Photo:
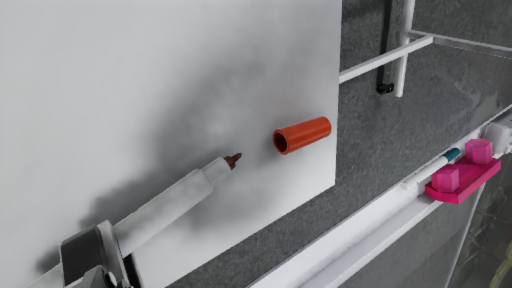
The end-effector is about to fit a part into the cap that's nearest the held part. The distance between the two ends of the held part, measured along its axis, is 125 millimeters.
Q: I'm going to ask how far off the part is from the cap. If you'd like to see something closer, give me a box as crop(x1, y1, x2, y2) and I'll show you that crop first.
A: crop(170, 80, 310, 220)
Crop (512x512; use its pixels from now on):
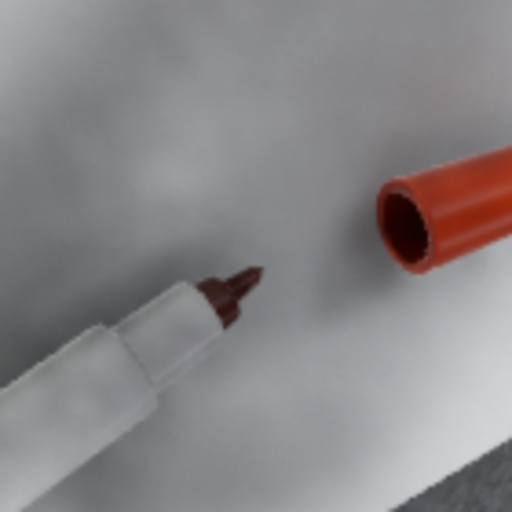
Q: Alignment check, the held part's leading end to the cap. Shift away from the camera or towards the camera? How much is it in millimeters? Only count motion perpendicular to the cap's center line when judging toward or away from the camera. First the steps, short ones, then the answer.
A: Leading end at [264, 267], cap at [403, 228]
Gap along the axis ≈ 26.6 mm
Pushed straight in, it lands at [401, 217]
Its miss has a component of 1.7 px towards the camera
Scale that way ≈ 3.3 px/mm
Offset = 1.7 / 3.3 = 0.5 mm
Answer: Away, 0.5 mm
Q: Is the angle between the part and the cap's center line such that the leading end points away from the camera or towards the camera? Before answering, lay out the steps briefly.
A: If it were straight, the part would be seen about 64° from end-on
It's seen about 69° from end-on
Its rear end leans 69 - 64 = 5° away from the camera, so its leading end points towards the camera
Answer: Towards
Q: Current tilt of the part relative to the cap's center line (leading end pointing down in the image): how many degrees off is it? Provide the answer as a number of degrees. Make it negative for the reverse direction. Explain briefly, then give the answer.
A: Leading end at [264, 267]
30 mm back along its center line: [105, 381]
If it were straight, that would be at [85, 332]
The difference has a component of 53.3 px down in the image
At about 7.0 px/mm, that's 53.3 / 7.0 = 7.6 mm
Its rear end leans asin(7.6 / 30) = 15° that way, so its leading end points up in the image
Answer: -15
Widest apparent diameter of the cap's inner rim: 73 px
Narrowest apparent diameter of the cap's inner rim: 39 px
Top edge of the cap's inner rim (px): [391, 193]
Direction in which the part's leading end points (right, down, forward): [0.74, -0.54, 0.40]
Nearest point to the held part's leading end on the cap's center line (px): [266, 278]
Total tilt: 15°
